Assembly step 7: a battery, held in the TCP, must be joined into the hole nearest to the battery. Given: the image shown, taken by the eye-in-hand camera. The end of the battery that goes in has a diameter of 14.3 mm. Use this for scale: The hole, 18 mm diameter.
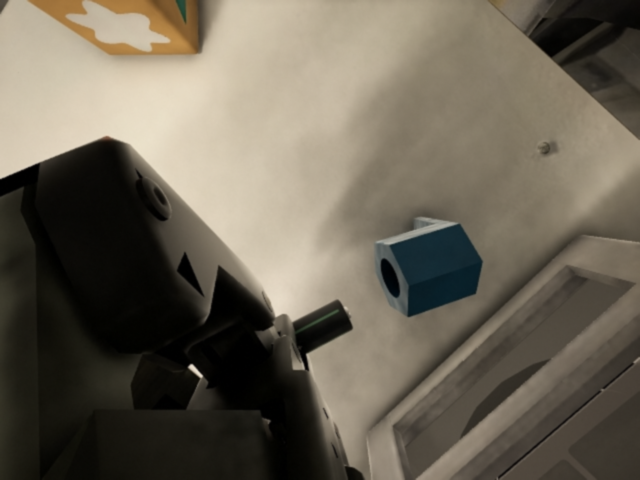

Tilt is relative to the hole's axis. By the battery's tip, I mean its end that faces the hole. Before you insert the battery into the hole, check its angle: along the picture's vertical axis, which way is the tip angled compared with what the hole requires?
Up

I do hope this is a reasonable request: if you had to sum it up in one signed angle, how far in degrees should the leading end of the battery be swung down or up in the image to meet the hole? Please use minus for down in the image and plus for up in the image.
-8°

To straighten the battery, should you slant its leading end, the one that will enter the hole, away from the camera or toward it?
away

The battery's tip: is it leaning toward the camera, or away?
toward

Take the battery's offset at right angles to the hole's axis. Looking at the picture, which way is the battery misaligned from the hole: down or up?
Down

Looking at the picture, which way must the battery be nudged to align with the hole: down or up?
Up

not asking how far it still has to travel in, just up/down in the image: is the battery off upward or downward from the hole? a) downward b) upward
a
